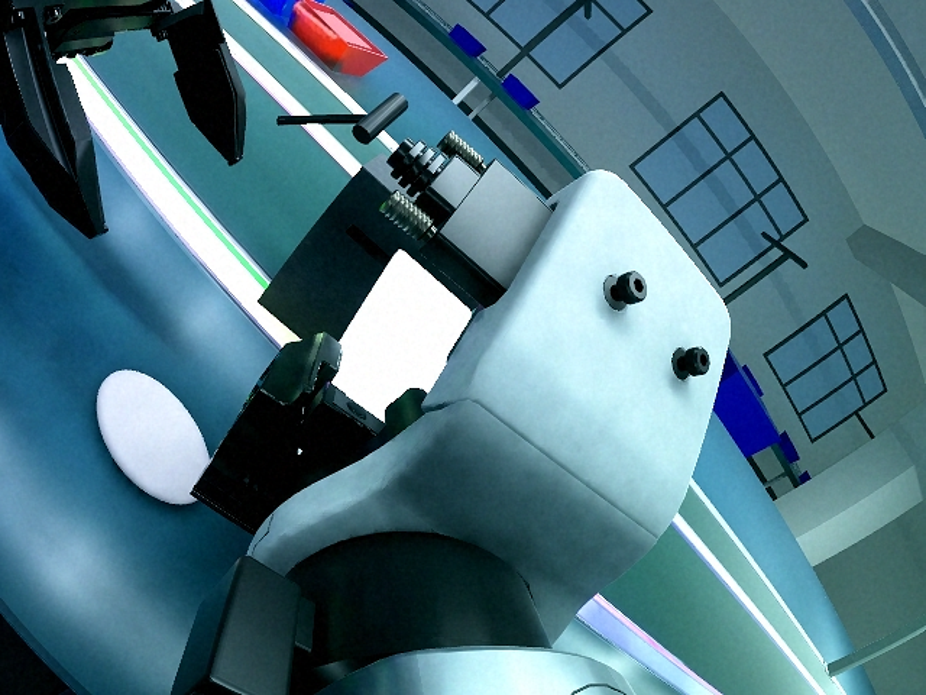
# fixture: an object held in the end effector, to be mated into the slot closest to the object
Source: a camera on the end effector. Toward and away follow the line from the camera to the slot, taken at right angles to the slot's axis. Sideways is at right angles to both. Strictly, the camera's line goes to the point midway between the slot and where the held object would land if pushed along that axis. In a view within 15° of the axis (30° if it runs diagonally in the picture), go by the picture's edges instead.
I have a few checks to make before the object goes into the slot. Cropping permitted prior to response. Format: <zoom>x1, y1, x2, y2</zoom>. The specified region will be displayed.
<zoom>260, 190, 600, 530</zoom>
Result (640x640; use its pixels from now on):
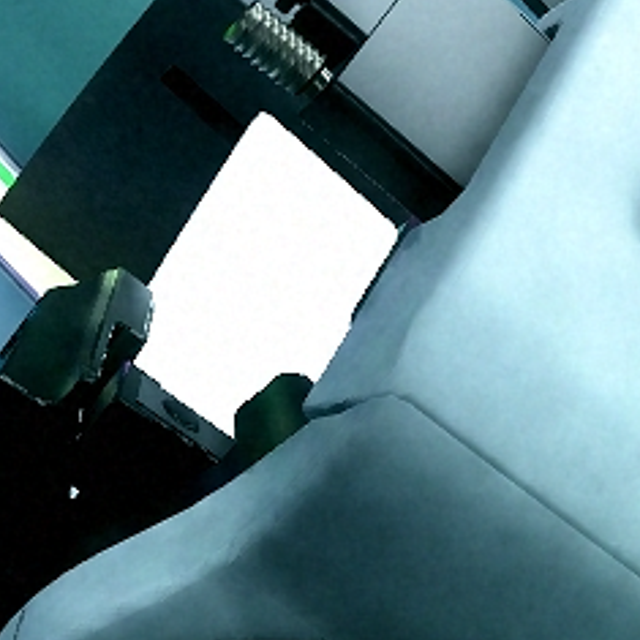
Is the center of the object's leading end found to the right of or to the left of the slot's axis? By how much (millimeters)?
31.4 mm right
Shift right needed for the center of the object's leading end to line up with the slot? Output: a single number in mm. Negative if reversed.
-31.4
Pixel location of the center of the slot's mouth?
[234, 133]
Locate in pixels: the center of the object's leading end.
[326, 174]
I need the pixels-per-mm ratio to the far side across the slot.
2.8
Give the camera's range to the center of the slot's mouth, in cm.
28.7 cm
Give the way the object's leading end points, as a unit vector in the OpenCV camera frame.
[0.13, -0.55, 0.83]
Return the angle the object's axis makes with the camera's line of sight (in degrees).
27.9
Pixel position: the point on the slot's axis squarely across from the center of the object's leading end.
[227, 143]
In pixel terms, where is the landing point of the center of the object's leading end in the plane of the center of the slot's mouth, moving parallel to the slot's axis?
[331, 163]
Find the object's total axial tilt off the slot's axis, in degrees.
0.4
